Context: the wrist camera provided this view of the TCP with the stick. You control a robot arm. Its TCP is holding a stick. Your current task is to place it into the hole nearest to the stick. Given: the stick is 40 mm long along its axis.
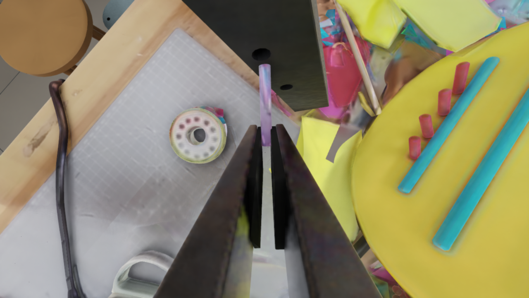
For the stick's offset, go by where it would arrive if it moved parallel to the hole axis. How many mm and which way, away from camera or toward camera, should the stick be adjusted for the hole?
4 mm toward the camera.
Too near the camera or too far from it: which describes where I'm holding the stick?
Too far from it.
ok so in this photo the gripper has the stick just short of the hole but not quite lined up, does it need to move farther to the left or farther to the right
farther to the left
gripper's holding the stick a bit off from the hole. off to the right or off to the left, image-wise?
to the right
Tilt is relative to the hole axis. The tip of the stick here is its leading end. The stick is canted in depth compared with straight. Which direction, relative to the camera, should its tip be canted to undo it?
Away from the camera
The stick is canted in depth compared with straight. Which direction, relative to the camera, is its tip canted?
Toward the camera
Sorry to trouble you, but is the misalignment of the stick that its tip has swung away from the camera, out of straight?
No
